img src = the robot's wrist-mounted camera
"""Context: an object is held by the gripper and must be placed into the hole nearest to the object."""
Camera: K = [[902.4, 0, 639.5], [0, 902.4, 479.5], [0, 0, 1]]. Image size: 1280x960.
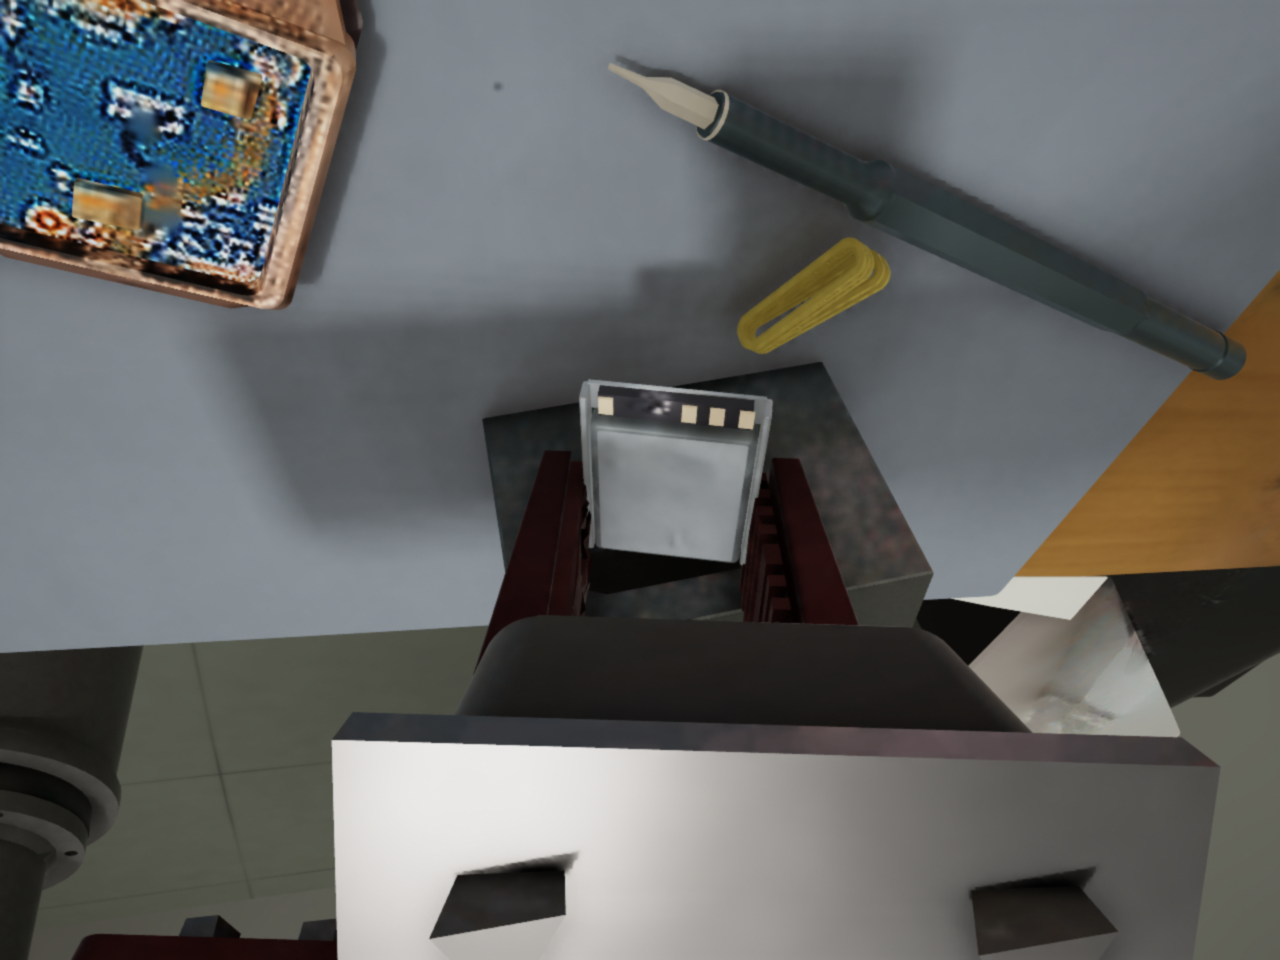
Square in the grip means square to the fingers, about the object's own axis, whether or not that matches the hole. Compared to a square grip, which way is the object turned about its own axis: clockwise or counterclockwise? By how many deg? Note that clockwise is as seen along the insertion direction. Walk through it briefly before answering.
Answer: Across its leading end, its midline runs from (588, 541) to (746, 559)
Square in the fingers, that would run from (587, 548) to (746, 552)
So it's rolled about 6° clockwise
Final answer: clockwise, 6 degrees
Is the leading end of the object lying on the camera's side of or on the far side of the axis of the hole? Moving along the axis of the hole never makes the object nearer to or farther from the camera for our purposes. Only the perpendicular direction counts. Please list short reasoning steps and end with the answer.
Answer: Leading end at (667, 550), hole at (668, 559)
Gap along the axis ≈ 7.5 mm
Pushed straight in, it lands at (666, 579)
Its miss has a component of 20.0 px towards the camera
Scale that way ≈ 5.31 px/mm
Offset = 20.0 / 5.31 = 3.8 mm
Final answer: camera's side
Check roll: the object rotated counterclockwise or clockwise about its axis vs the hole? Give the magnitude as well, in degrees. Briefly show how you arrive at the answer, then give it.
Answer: Across its leading end, its midline runs from (588, 541) to (746, 559)
Matched to the hole, that would run from (588, 564) to (743, 537)
So it's rolled about 20° clockwise
Final answer: clockwise, 20 degrees
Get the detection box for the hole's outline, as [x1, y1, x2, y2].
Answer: [577, 523, 761, 598]
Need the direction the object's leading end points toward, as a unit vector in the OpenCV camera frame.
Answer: [-0.01, 0.65, 0.76]
